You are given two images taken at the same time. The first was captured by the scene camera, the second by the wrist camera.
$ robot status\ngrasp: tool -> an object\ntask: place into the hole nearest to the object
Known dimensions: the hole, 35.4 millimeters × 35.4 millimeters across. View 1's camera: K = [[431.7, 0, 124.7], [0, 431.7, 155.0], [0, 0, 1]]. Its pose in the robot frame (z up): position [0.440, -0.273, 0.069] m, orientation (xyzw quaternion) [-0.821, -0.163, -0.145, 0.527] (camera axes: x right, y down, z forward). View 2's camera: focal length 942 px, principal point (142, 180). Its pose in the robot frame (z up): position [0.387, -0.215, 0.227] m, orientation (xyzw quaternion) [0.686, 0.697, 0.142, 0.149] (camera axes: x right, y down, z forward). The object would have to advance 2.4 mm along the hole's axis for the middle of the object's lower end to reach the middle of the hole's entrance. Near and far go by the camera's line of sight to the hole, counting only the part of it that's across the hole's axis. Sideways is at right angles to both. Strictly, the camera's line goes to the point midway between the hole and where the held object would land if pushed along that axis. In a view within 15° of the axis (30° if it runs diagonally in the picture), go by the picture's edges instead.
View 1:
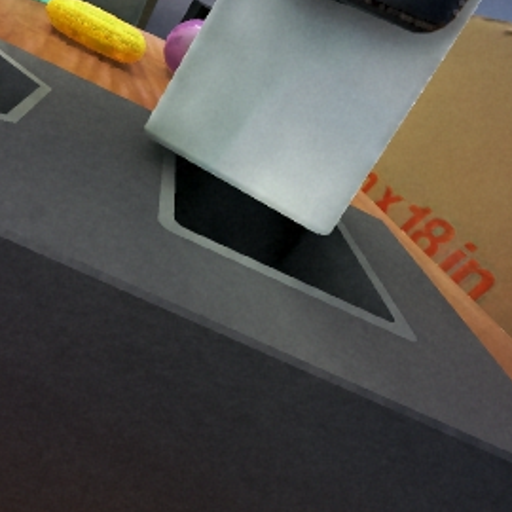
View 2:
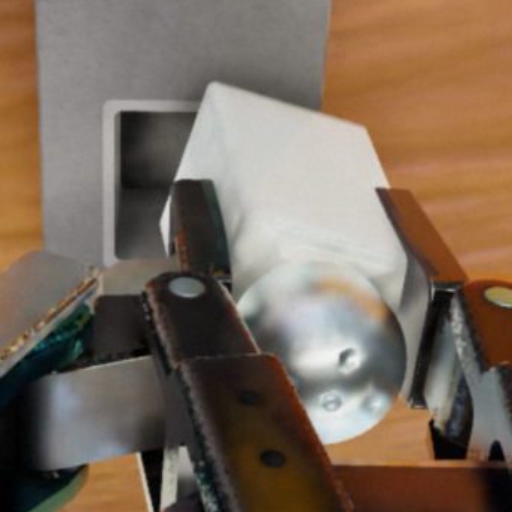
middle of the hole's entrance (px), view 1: (265, 210)
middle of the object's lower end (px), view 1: (240, 158)
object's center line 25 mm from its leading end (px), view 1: (310, 43)
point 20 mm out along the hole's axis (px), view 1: (334, 113)
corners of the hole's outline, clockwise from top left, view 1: (176, 133), (323, 203), (399, 326), (173, 223)
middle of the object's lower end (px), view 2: (260, 176)
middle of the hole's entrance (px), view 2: (195, 189)
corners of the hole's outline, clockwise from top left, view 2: (114, 110), (283, 113), (271, 262), (114, 259)
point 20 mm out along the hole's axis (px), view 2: (199, 231)
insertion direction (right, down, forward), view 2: [0.01, -0.40, 0.92]
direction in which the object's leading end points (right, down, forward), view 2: [-0.01, -0.39, 0.92]
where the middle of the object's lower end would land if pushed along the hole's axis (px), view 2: (259, 171)
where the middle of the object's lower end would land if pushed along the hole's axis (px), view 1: (234, 168)
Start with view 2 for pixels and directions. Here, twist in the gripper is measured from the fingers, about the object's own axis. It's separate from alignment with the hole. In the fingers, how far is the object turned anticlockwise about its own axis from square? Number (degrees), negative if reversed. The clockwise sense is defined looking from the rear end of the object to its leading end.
-15
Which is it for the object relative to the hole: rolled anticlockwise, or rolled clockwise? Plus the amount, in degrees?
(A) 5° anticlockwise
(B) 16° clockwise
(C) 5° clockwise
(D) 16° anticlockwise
B
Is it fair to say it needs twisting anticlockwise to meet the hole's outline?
Yes
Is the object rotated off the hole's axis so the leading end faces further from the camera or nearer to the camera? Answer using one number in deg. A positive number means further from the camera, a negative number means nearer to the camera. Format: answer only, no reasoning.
+1
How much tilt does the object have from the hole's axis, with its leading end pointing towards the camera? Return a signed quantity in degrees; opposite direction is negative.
-1
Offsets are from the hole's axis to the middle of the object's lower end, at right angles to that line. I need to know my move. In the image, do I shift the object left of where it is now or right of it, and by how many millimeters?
Left of it, 14 mm
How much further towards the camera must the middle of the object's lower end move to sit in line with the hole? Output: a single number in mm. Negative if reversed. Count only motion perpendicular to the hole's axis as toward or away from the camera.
-1
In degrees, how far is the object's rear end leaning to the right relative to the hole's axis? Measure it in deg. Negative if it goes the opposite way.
+1
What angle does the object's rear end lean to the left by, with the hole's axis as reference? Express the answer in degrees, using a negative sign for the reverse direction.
-1
